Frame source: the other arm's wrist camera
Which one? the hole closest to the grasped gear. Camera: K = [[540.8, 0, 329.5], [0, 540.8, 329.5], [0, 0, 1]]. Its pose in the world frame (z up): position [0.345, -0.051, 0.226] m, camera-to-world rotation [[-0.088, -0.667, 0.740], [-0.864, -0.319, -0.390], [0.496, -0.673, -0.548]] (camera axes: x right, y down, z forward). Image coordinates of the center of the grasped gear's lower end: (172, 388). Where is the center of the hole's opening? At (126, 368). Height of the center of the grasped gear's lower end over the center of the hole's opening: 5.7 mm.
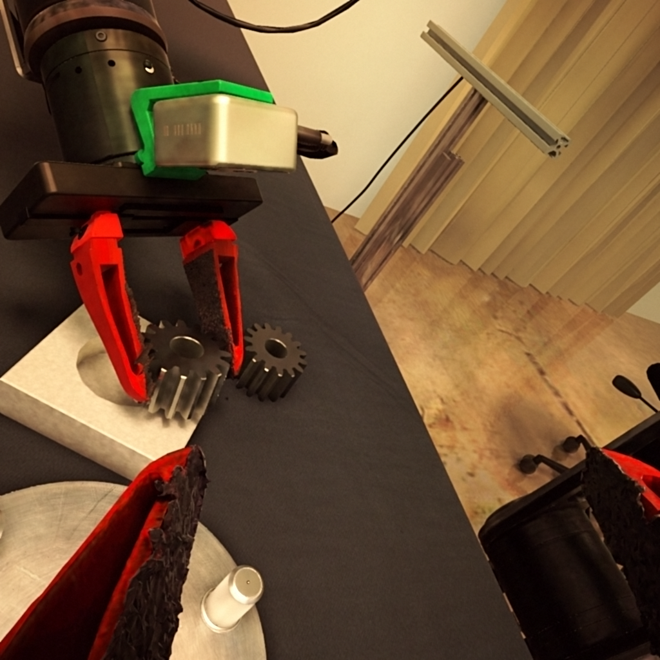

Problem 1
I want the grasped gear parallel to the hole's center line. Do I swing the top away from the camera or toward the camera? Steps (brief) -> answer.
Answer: Bottom at (172, 388)
20 mm back along its center line: (183, 356)
If it were straight, that would be at (187, 361)
The difference has a component of 3.6 px away from the camera
At about 1.53 px/mm, that's 3.6 / 1.53 = 2.4 mm
Its top leans asin(2.4 / 20) = 7° that way, so its bottom points toward the camera
Answer: Toward

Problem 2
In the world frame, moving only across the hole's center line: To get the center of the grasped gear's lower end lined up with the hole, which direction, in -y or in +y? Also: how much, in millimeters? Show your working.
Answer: Move right ≈ -23.2 mm, along [-0.18, -0.98, 0.00]
Move away from the camera ≈ 5.2 mm, along [0.98, -0.18, 0.00]
y: -23.2 × -0.98 + 5.2 × -0.18 = 21.8 mm
Answer: +y, 21.8 mm

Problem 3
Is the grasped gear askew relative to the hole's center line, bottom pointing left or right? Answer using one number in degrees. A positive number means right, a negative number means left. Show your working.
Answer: Bottom at (172, 388)
20 mm back along its center line: (183, 356)
If it were straight, that would be at (187, 361)
The difference has a component of 5.3 px left
At about 2.23 px/mm, that's 5.3 / 2.23 = 2.4 mm
Its top leans asin(2.4 / 20) = 7° that way, so its bottom points right
Answer: 7

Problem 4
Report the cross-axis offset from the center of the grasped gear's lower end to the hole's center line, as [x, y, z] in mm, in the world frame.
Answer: [9.3, 21.9, 0.0]

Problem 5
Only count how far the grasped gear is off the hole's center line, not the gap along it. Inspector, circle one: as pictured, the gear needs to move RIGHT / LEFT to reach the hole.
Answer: Left

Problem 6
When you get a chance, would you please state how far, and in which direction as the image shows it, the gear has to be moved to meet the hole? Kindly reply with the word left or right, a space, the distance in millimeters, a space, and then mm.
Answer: left 23.2 mm

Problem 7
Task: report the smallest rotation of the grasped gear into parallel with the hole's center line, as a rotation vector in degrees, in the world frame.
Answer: [5, -8, 0]

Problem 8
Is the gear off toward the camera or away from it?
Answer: toward
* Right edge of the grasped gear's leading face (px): (215, 402)
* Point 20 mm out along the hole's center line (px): (139, 340)
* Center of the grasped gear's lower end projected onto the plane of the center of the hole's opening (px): (168, 395)
